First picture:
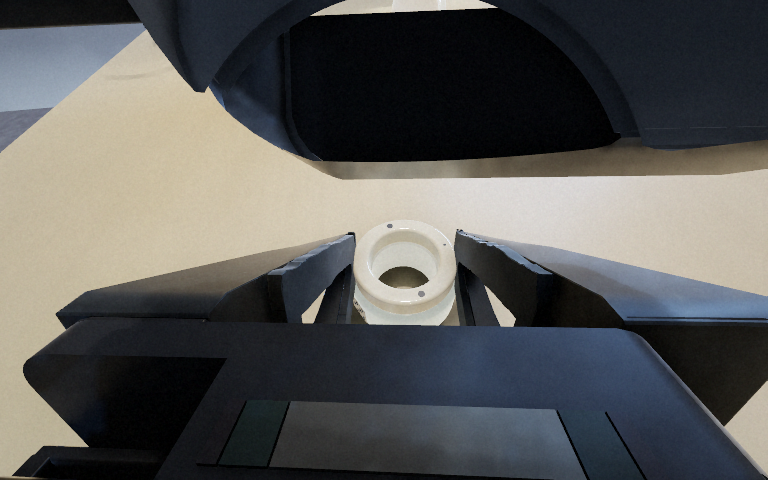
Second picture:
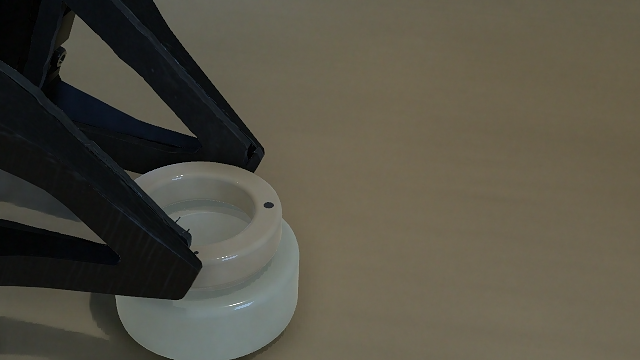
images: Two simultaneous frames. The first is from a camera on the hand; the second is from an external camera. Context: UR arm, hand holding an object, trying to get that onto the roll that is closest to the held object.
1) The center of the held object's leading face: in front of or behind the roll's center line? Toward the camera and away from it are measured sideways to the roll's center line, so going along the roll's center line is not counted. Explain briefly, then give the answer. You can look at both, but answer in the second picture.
The second picture: bottom at [198, 235], roll at [206, 245]
The first picture: bottom at [404, 269], roll at [404, 269]
Let g be the gap along the axis, d the offset away from the second picture's camera, and s the offset to the right in the second picture
s ≈ -1.7 mm
In the second picture it looks 2.6 mm out along the axis: 0.77 g + 0.64 d = 2.6
In the first picture it looks 0.0 mm across the axis (right is positive): -0.91 d - 0.41 s = 0.0
Solving: g = 2.7 mm, d = 0.8 mm
Answer: behind

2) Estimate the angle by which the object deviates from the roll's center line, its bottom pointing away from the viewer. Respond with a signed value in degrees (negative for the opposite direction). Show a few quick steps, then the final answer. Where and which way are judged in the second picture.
If it were straight, the object would be seen about 51° from end-on
It's seen about 51° from end-on
Its tail end leans 51 - 51 = 0°
Answer: 0
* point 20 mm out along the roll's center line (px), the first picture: [404, 237]
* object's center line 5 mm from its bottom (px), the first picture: [404, 261]
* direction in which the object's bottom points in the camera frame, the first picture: [0.05, 0.63, 0.78]
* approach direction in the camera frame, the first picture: [0.04, 0.63, 0.78]
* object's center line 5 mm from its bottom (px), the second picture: [197, 218]
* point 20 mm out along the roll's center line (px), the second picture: [203, 176]
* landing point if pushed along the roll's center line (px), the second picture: [198, 244]
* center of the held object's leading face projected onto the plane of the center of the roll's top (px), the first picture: [404, 273]

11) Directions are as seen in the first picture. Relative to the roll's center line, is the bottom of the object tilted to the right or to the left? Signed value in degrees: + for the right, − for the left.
+1

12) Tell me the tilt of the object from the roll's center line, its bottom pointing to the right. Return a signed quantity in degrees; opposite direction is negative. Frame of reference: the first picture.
+1
